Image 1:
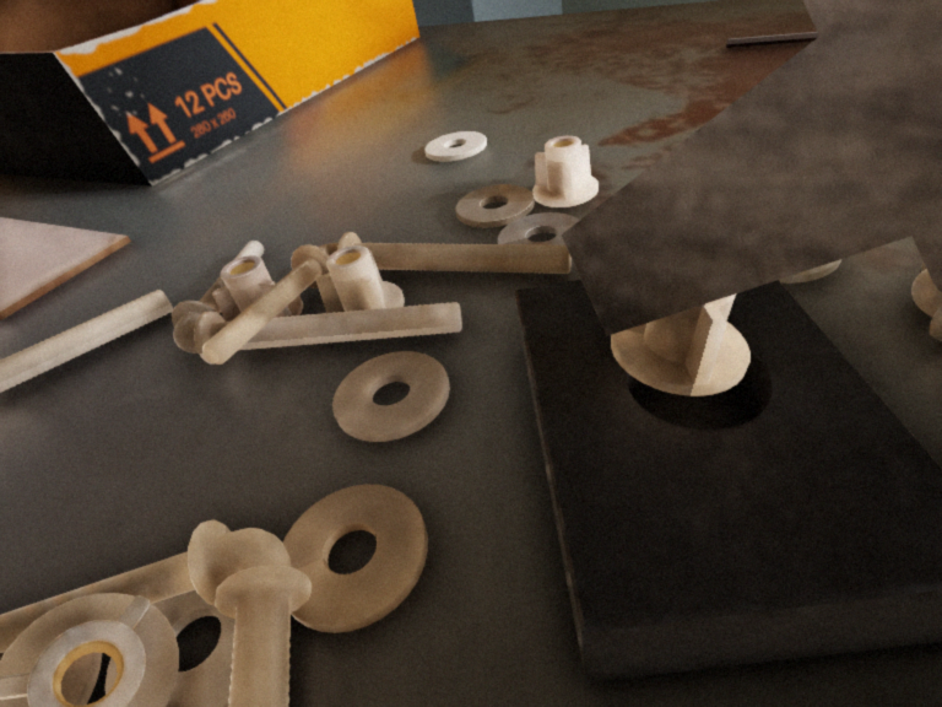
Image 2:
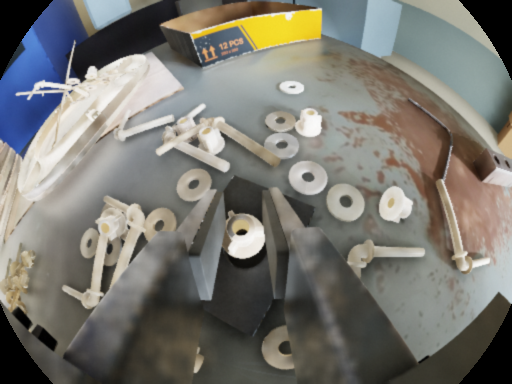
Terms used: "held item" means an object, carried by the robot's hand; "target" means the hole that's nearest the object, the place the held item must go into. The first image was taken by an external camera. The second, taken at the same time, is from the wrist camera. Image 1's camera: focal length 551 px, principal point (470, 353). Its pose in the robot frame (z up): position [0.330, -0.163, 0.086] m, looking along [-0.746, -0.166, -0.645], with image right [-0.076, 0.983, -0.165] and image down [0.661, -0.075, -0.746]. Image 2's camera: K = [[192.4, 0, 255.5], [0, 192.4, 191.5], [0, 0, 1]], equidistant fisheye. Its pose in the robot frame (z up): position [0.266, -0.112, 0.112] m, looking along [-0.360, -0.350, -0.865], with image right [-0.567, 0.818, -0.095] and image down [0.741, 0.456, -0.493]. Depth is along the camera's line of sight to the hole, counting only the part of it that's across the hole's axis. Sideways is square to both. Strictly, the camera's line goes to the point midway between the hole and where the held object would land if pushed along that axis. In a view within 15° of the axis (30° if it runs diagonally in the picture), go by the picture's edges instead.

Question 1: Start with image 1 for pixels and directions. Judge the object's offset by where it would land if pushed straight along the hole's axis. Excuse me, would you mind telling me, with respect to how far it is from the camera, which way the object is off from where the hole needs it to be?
Too far from the camera

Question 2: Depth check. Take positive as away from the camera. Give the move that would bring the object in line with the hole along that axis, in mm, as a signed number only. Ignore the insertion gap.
-2.3

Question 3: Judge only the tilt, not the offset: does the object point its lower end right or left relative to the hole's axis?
left

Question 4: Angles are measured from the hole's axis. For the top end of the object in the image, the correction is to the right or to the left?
left

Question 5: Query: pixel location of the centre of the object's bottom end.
(676, 350)

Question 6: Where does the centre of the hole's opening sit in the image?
(696, 378)

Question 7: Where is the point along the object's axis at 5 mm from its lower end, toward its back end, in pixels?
(683, 329)

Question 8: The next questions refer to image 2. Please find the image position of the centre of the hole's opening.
(244, 246)

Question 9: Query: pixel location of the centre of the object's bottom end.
(242, 236)

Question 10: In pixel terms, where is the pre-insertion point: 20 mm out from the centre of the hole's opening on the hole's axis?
(238, 235)

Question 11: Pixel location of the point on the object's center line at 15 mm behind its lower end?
(241, 229)

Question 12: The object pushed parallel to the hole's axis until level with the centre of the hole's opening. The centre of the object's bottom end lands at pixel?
(243, 238)

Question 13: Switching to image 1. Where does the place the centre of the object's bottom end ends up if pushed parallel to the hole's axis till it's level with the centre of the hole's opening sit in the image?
(675, 367)

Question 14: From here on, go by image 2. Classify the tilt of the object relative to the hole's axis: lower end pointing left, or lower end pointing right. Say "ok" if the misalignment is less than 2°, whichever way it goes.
left

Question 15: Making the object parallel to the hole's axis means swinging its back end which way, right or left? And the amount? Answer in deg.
left, 3.7°

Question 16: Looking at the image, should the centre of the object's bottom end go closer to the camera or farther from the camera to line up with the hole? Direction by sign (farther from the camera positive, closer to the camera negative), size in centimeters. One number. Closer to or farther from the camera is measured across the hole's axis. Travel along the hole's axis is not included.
-0.42

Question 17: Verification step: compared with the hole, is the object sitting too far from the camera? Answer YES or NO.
YES
